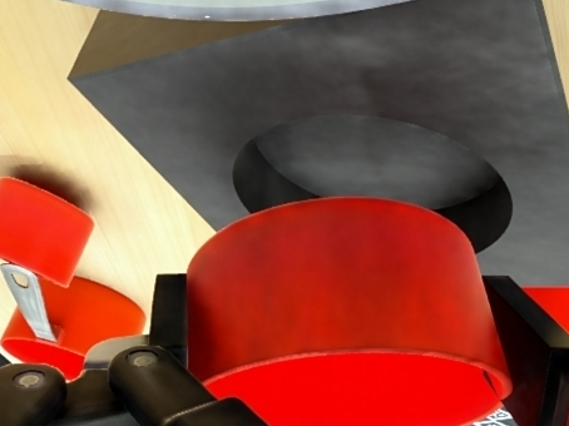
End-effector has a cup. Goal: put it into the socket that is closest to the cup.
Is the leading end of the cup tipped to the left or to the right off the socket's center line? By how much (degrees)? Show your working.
Leading end at (324, 269)
30 mm back along its center line: (337, 385)
If it were straight, that would be at (300, 383)
The difference has a component of 37.1 px to the right
At about 4.44 px/mm, that's 37.1 / 4.44 = 8.4 mm
Its tail end leans asin(8.4 / 30) = 16° that way, so its leading end points to the left
Final answer: 16 degrees left
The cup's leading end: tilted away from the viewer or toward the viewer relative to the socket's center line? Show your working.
If it were straight, the cup would be seen about 64° from end-on
It's seen about 62° from end-on
Its tail end leans 64 - 62 = 2° toward the viewer, so its leading end points away from the viewer
Final answer: away
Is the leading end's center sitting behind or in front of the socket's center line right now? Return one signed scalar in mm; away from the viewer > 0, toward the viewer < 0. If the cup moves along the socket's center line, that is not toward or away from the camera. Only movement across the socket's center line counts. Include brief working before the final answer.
Leading end at (324, 269), socket at (363, 202)
Gap along the axis ≈ 28.2 mm
Pushed straight in, it lands at (344, 178)
Its miss has a component of 20.5 px toward the viewer
Scale that way ≈ 1.96 px/mm
Offset = 20.5 / 1.96 = 10.5 mm
Final answer: -10.5
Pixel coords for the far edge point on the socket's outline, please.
(349, 262)
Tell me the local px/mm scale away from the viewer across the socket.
1.9
